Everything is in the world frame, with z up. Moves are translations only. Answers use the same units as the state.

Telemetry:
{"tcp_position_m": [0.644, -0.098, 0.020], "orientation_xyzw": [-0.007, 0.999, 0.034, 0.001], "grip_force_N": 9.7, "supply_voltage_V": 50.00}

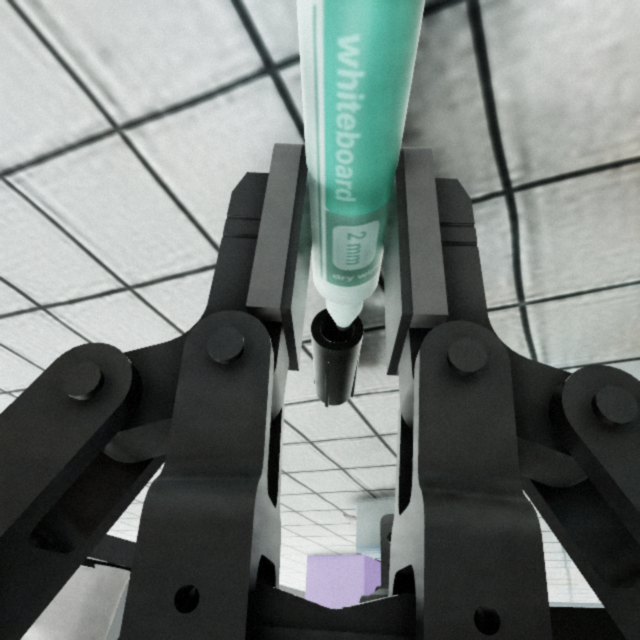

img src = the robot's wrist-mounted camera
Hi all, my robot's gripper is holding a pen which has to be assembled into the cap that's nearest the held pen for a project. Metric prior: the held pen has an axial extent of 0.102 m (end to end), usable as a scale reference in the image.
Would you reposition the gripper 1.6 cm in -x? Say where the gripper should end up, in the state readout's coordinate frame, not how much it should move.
[0.628, -0.098, 0.020]
